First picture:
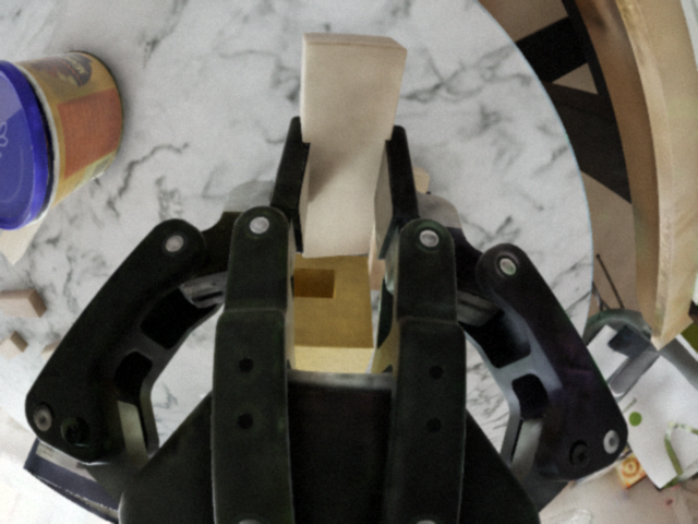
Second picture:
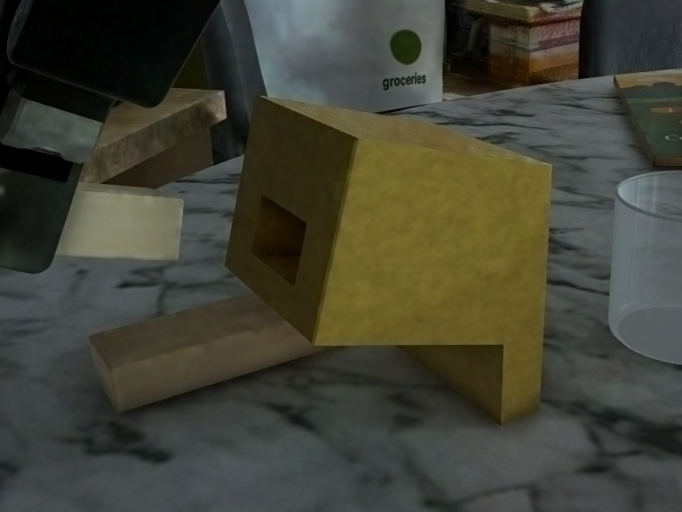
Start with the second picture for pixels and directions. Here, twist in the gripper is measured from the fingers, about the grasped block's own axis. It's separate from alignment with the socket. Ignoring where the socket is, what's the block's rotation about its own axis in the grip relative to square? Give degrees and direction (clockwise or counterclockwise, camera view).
10° counterclockwise

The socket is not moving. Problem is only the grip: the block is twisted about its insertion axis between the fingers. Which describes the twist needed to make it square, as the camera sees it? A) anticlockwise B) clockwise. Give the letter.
B

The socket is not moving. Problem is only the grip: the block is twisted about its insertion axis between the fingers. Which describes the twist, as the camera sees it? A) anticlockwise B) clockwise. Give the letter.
A

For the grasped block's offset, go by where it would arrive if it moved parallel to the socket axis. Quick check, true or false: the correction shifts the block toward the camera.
True

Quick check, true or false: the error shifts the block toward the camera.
False

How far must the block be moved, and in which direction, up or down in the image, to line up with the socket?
1.9 mm down

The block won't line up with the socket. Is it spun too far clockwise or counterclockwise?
It's spun 9° too far counterclockwise.

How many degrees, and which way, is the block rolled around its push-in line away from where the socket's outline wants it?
9° counterclockwise.

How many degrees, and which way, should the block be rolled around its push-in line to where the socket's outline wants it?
9° clockwise.
